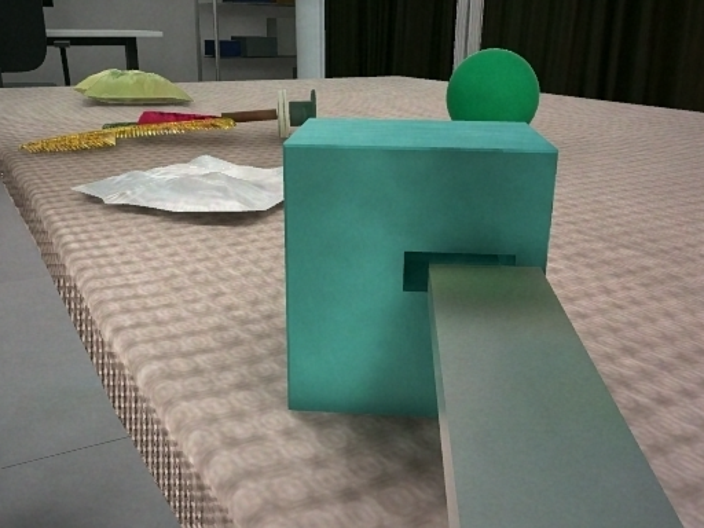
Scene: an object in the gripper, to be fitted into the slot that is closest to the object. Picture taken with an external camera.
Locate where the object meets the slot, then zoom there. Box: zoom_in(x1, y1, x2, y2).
zoom_in(360, 190, 690, 520)
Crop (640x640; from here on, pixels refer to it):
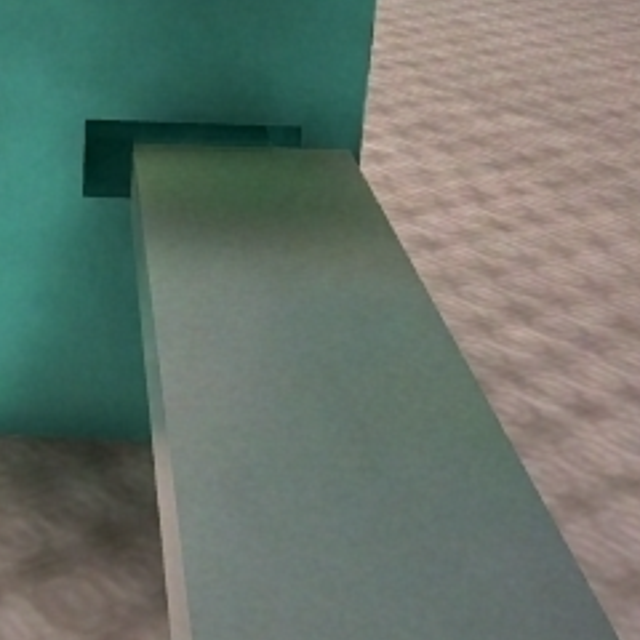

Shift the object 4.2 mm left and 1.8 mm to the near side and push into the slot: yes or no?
Yes. It's already straight, so go ahead.

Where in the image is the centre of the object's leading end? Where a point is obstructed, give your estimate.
(238, 182)

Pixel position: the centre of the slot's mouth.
(190, 162)

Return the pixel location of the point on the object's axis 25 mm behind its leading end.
(270, 286)

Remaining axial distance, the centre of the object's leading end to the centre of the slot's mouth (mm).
4.2 mm

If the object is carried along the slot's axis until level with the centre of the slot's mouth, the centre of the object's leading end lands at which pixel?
(234, 168)

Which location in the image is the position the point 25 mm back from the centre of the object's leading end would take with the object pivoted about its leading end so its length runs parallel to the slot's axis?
(268, 285)
